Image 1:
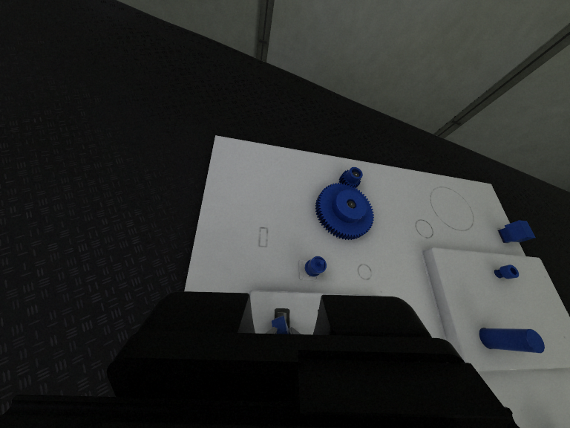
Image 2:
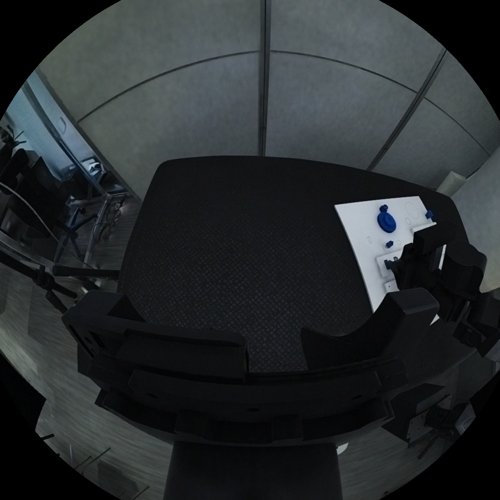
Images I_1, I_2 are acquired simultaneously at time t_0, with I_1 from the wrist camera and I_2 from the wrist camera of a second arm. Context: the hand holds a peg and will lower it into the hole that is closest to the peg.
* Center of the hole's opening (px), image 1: [282, 325]
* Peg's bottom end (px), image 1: [283, 329]
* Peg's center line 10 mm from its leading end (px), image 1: [282, 333]
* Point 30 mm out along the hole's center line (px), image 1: [292, 326]
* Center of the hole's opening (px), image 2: [387, 264]
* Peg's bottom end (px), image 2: [388, 265]
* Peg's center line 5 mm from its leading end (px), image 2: [389, 264]
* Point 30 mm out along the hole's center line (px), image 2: [394, 260]
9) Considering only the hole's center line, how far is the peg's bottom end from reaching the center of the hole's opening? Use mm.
Hard to tell at this size: about 0 to 40 mm. A closer look would settle it.
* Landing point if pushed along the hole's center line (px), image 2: [387, 265]
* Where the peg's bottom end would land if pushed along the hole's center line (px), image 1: [282, 329]
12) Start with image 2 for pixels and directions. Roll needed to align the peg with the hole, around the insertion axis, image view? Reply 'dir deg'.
cw 23
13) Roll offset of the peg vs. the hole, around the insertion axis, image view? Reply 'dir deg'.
ccw 23
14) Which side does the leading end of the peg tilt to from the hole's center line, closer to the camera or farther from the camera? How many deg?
Can't tell exactly from this view: probably between 15° closer and 19° farther. I'd look again from closer, or from another side.
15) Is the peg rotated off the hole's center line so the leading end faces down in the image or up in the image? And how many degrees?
Can't tell exactly from this view: probably between 20° up and 9° down. A closer look or another angle would help.
